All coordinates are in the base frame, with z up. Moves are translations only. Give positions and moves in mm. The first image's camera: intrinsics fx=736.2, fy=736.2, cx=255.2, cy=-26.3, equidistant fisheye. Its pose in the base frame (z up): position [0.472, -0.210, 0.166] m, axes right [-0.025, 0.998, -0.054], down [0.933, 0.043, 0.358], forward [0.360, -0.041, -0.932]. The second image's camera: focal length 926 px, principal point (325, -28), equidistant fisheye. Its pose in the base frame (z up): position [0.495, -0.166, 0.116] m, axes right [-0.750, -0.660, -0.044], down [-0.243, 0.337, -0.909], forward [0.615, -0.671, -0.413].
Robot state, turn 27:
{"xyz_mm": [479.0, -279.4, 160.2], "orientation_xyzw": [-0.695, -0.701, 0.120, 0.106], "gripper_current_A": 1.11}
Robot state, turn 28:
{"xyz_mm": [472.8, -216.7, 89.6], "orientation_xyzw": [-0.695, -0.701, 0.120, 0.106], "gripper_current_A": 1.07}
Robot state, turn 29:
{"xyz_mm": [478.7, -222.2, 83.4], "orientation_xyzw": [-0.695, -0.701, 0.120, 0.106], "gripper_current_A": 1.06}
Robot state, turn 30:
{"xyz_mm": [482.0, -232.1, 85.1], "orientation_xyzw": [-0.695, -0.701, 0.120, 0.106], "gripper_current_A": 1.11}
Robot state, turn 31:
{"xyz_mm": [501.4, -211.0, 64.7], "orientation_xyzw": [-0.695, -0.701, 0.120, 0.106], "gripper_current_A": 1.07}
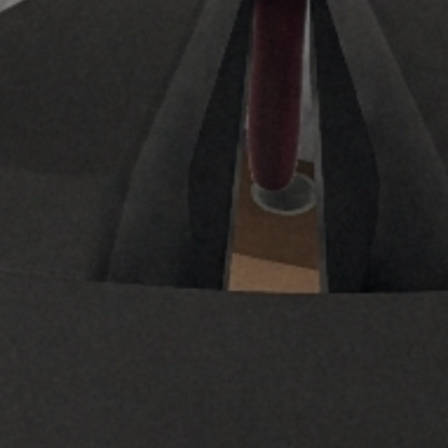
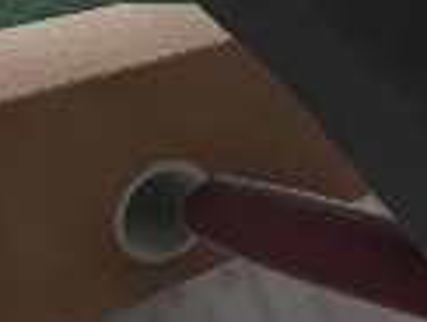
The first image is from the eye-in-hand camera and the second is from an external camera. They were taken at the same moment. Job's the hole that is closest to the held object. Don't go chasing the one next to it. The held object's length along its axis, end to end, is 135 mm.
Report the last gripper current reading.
1.07 A
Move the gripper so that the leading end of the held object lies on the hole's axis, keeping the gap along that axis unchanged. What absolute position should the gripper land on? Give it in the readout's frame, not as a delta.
[501.4, -208.4, 64.6]
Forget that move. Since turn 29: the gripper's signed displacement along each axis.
[22.7, 11.2, -18.7]
